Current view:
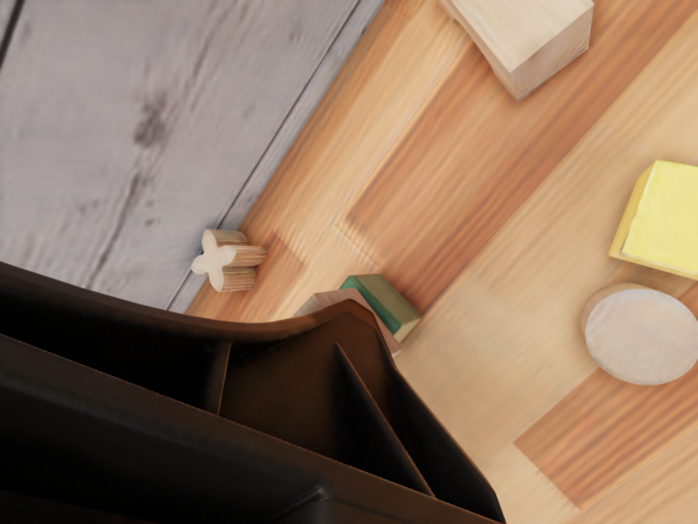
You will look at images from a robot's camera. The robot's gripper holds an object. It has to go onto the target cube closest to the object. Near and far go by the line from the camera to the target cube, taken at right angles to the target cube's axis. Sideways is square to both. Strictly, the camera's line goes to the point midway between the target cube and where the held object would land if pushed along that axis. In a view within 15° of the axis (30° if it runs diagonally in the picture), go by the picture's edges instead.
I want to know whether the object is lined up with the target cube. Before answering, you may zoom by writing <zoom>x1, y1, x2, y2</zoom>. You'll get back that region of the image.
<zoom>240, 220, 460, 440</zoom>
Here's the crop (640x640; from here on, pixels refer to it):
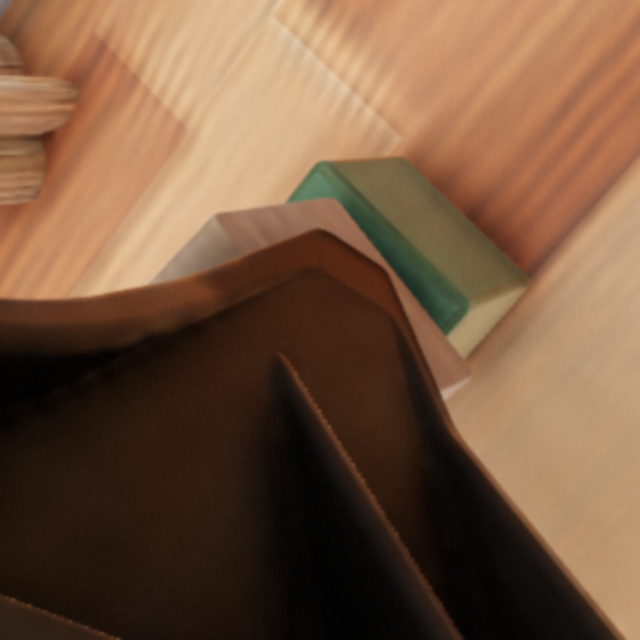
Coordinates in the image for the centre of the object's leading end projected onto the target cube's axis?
(310, 310)
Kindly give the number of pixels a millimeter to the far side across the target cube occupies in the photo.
6.4
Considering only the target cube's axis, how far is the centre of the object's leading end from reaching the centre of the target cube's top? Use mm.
6 mm
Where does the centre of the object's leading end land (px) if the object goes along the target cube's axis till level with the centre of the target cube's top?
(347, 344)
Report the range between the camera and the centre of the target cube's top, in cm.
16.5 cm
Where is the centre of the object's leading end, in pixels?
(328, 351)
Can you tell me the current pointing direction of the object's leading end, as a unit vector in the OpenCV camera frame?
[0.48, -0.01, 0.88]
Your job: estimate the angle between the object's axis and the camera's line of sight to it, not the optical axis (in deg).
30.1 degrees
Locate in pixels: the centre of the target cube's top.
(329, 304)
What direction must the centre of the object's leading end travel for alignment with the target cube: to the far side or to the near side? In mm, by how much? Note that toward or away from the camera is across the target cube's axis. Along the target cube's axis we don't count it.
0 mm
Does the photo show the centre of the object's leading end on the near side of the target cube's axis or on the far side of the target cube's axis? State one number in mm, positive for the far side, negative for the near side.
0
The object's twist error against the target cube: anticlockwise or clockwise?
The twist error is clockwise.
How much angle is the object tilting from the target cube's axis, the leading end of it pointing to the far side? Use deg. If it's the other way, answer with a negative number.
-1.0
